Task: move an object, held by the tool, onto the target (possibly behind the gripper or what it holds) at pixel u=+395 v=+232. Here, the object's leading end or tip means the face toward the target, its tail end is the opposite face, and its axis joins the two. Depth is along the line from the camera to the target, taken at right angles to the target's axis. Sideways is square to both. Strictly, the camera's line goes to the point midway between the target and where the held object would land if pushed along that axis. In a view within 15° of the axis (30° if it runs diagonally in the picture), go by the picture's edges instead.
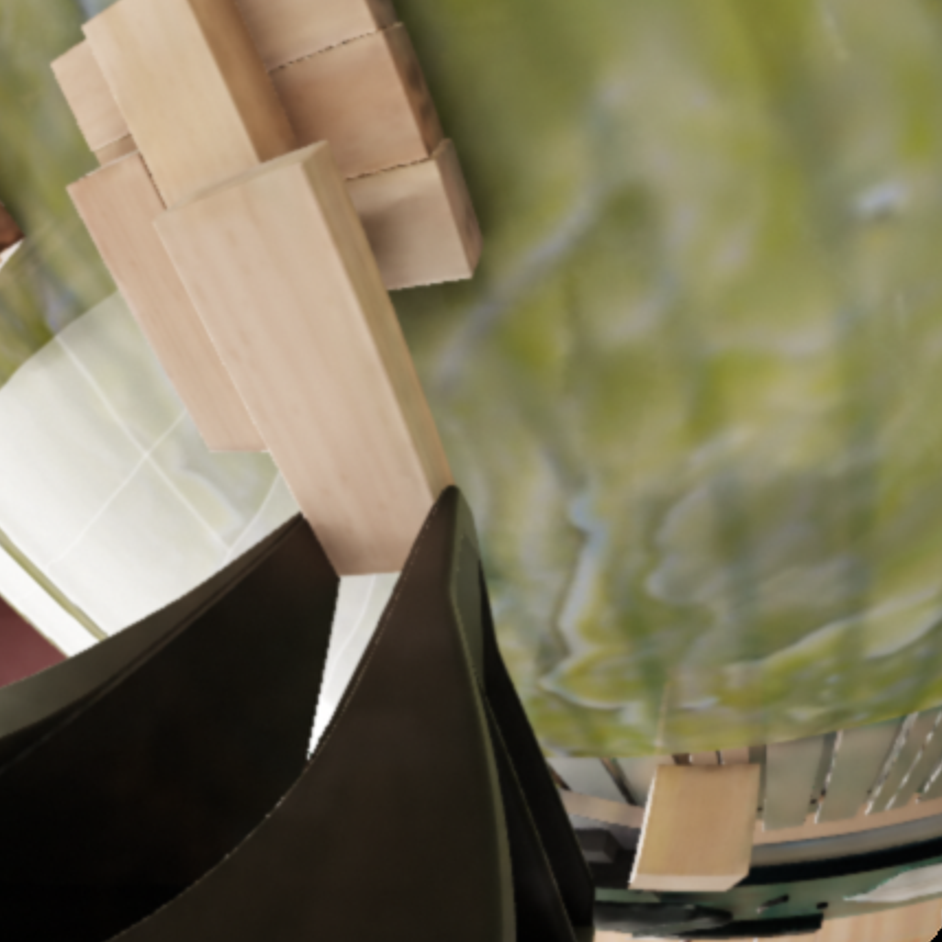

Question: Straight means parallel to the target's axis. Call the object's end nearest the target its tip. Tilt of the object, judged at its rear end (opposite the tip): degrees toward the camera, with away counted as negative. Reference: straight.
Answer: 8.6°

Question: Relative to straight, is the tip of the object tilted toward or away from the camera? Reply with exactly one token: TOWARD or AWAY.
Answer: AWAY

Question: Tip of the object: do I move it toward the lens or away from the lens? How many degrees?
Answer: Toward the lens, 8.6°

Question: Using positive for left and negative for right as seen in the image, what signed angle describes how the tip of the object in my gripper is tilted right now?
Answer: 5.3°

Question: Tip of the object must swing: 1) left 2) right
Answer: 2

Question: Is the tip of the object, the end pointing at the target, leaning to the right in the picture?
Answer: No

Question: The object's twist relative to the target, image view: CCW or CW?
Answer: CCW

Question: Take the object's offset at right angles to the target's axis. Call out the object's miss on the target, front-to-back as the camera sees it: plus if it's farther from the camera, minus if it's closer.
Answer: +13.8 mm
